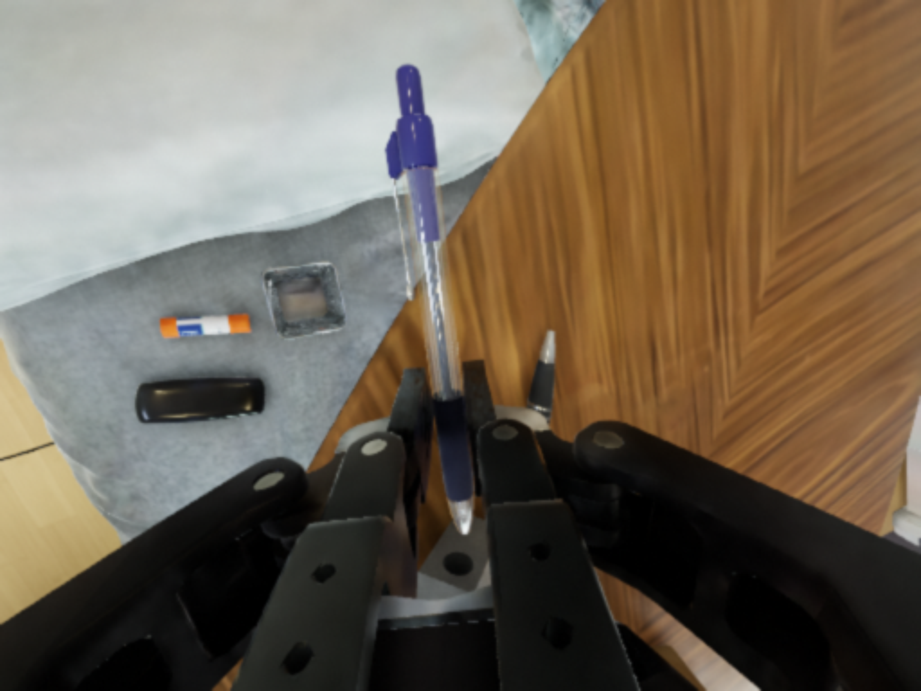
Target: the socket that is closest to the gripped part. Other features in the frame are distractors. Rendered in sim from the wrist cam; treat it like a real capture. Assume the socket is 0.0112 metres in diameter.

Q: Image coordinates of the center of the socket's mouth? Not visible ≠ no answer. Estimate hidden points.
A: [458, 563]
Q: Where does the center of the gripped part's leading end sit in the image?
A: [464, 530]
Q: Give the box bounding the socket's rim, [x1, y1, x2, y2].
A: [443, 552, 473, 575]
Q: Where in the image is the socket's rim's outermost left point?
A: [443, 561]
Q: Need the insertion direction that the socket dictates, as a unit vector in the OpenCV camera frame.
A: [-0.09, 0.98, 0.17]
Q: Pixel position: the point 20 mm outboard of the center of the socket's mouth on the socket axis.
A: [463, 513]
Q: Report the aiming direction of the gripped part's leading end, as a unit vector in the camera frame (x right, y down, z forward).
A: [0.10, 0.94, 0.33]
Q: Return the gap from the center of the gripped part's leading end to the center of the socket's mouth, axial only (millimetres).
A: 11.3
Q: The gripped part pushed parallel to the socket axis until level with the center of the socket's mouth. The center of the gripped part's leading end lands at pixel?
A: [462, 557]
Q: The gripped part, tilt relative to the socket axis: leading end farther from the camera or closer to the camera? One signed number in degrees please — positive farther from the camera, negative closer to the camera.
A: +10
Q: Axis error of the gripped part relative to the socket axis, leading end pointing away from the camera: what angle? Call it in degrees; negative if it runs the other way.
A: +10
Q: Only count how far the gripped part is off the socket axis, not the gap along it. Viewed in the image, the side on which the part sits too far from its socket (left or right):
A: Right
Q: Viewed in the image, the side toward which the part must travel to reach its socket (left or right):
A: Left
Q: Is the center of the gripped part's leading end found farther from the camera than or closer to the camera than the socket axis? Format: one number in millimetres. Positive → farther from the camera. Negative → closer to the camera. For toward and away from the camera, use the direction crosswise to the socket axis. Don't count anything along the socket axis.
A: +3.0
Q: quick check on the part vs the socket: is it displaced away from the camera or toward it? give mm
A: away from the camera, 3.0 mm
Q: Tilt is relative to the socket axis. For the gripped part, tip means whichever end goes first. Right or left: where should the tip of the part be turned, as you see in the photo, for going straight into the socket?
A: left
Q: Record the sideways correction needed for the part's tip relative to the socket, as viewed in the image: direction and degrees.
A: Left, 10°
